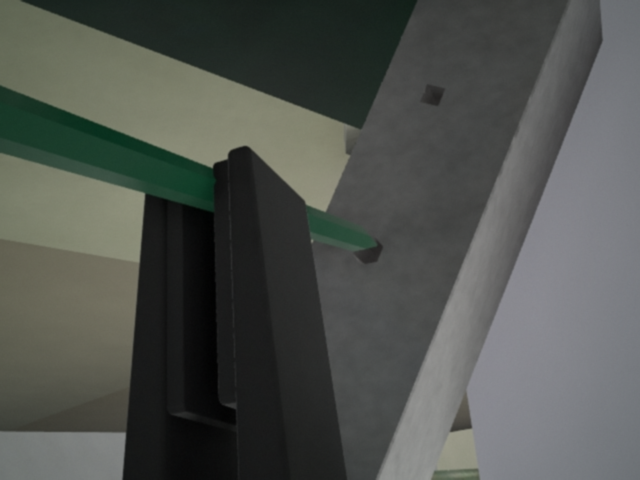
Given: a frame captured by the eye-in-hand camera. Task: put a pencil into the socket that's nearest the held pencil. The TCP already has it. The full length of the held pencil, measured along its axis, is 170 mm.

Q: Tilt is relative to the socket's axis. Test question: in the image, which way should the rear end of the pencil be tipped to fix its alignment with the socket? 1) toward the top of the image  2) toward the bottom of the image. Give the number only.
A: 1
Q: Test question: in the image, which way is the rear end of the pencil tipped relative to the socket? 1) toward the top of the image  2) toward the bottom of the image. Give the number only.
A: 2
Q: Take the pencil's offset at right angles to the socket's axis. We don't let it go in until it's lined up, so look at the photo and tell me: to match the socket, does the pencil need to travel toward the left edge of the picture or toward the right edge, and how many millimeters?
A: Toward the left edge, 3.4 mm
